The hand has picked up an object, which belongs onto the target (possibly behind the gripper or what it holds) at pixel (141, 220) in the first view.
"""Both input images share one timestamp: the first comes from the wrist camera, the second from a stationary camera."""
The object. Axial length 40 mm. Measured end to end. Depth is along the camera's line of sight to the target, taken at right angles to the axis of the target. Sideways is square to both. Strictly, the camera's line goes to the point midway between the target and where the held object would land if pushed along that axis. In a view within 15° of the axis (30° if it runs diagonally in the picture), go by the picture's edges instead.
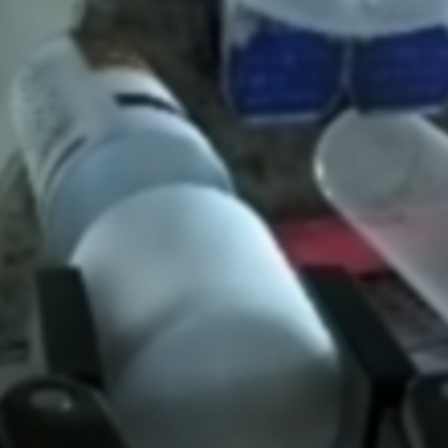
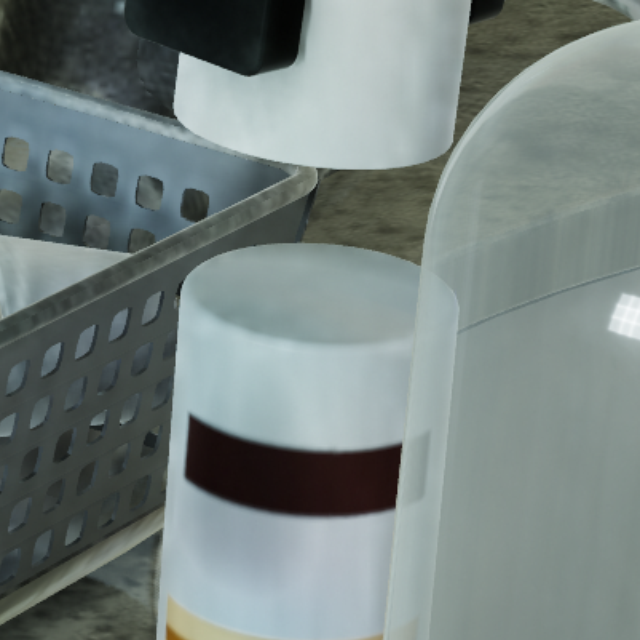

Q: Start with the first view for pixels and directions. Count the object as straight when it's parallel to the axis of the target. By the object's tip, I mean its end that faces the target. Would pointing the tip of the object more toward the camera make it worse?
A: No

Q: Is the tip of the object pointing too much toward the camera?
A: No

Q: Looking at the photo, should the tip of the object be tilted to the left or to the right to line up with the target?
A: To the left.

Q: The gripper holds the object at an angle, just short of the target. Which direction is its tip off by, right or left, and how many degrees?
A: Right, 3 degrees

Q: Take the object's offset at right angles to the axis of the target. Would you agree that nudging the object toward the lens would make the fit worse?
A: No

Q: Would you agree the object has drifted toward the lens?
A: No

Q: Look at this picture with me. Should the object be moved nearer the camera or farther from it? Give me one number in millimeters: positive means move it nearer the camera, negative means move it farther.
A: +2.8 mm
